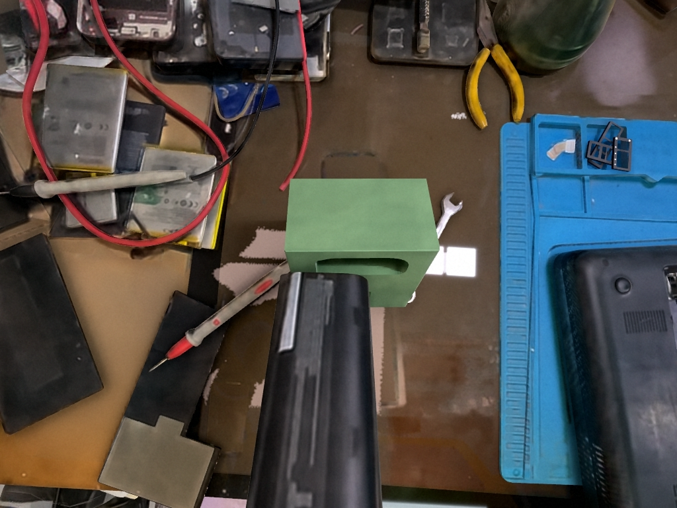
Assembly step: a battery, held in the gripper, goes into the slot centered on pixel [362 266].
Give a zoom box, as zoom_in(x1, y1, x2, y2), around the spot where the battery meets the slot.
zoom_in(220, 170, 520, 470)
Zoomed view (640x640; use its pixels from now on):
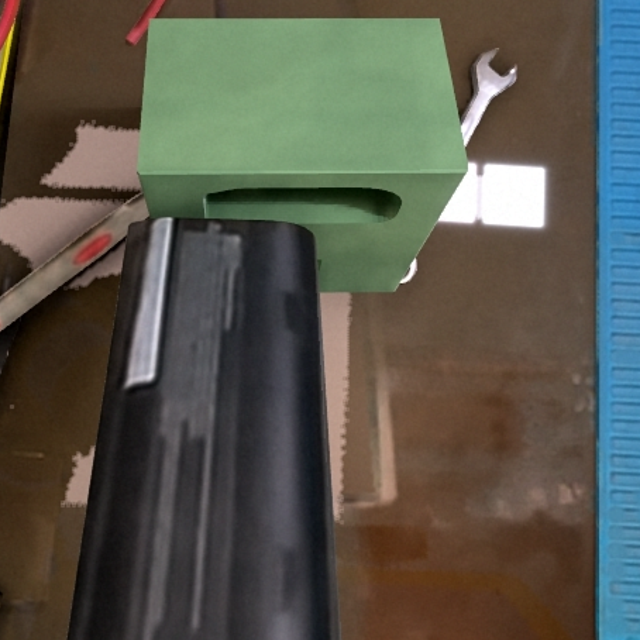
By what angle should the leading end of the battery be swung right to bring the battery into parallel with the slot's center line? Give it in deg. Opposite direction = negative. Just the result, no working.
-1.0
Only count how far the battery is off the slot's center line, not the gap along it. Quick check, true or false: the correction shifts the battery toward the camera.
True
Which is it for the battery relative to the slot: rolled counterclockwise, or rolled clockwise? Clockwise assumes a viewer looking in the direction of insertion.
clockwise
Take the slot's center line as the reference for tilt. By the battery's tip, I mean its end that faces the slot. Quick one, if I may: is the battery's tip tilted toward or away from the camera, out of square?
Away
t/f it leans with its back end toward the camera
true
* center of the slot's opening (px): [302, 206]
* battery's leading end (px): [223, 237]
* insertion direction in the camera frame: [-0.01, -0.88, 0.48]
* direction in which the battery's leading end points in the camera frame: [0.01, -0.79, 0.62]
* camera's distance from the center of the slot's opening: 15.7 cm
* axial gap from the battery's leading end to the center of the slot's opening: 3.5 mm
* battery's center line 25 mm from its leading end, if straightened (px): [223, 337]
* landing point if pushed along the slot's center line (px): [224, 224]
